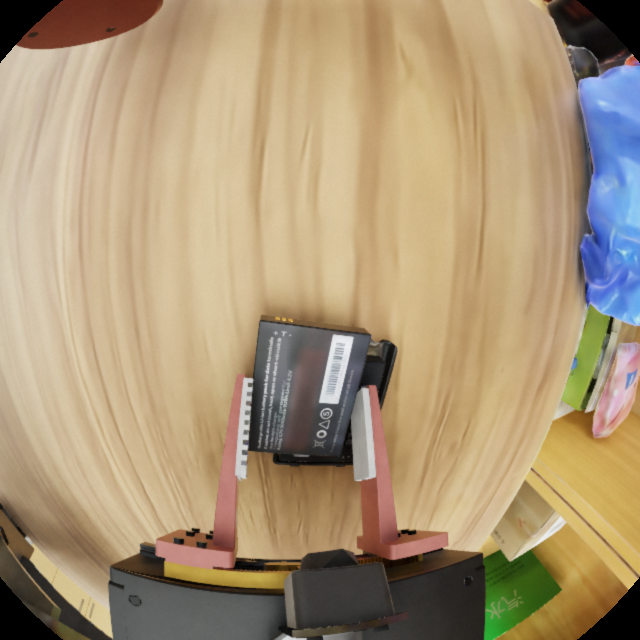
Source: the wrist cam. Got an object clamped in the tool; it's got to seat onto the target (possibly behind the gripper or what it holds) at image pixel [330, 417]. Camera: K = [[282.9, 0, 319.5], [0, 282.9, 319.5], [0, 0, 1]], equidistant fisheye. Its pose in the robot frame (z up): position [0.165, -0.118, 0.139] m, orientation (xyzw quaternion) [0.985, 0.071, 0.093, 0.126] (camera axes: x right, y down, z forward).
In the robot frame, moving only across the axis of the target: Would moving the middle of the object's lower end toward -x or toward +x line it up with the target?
+x
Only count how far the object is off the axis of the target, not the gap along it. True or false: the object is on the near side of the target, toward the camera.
True
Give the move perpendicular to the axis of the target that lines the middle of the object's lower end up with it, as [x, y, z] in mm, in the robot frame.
[18.5, -19.1, 0.0]
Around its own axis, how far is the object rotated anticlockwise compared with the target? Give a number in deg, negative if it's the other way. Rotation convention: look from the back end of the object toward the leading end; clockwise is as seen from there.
-0.8
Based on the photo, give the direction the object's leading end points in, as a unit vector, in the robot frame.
[0.01, 0.00, -1.00]
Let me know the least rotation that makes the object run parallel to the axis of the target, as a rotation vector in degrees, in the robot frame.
[0, 0, 0]
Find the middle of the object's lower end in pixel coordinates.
[302, 388]
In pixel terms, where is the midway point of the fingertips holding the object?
[305, 390]
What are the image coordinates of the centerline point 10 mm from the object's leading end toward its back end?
[304, 399]
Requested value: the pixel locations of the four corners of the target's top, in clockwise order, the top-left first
[293, 354], [387, 362], [358, 462], [279, 461]
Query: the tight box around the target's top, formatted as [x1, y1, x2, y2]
[279, 354, 387, 462]
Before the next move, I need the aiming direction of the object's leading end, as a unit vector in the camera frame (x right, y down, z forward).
[-0.16, -0.26, 0.95]
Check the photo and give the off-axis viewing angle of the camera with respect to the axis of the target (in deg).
36.8
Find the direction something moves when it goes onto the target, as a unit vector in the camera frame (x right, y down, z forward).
[-0.17, -0.26, 0.95]
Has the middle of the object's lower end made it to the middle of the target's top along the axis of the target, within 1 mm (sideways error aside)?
No
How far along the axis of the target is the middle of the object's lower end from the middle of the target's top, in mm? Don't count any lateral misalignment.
4.6 mm
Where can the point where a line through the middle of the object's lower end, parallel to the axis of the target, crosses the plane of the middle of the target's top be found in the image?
[301, 384]
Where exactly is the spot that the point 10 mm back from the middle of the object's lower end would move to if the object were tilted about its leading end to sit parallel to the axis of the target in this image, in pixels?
[304, 399]
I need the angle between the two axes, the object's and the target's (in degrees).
0.4
